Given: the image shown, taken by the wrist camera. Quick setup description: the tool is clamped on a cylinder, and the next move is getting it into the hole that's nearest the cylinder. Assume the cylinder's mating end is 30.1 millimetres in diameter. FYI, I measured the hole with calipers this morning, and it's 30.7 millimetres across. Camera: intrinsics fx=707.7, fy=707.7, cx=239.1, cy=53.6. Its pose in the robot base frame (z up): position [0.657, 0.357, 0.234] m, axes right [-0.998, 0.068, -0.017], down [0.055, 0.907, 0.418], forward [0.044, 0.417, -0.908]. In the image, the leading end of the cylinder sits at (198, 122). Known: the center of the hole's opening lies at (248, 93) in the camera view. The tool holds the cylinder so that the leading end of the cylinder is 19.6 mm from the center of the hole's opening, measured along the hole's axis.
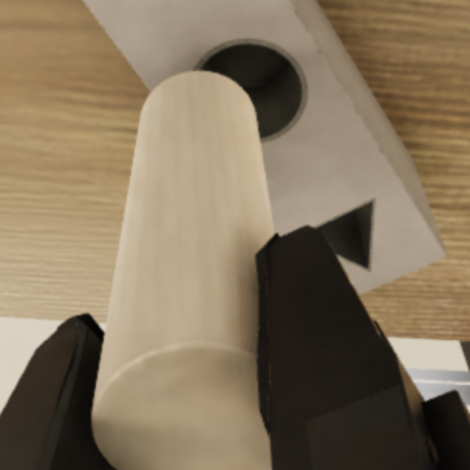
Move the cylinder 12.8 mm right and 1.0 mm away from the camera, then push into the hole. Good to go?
Not yet. Swing the cylinder's tail end 4 degrees left, pivoting on its leading end. Then make that move, and push it straight in.
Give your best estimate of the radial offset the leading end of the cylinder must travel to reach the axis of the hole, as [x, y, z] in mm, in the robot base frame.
[-12.5, 2.8, 0.0]
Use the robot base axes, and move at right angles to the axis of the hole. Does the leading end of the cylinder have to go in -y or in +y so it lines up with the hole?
+y
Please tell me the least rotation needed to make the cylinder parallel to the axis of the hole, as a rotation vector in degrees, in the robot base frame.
[-1, 4, 0]
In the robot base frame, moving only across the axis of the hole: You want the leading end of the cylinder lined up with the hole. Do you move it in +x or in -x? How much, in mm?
-x, 12.5 mm
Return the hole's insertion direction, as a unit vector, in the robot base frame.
[0.00, 0.00, -1.00]
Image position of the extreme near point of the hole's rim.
(252, 43)
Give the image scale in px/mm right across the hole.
3.5
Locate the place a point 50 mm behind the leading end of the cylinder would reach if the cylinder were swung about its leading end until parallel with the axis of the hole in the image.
(180, 252)
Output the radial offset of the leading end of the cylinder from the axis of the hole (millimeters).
12.8 mm
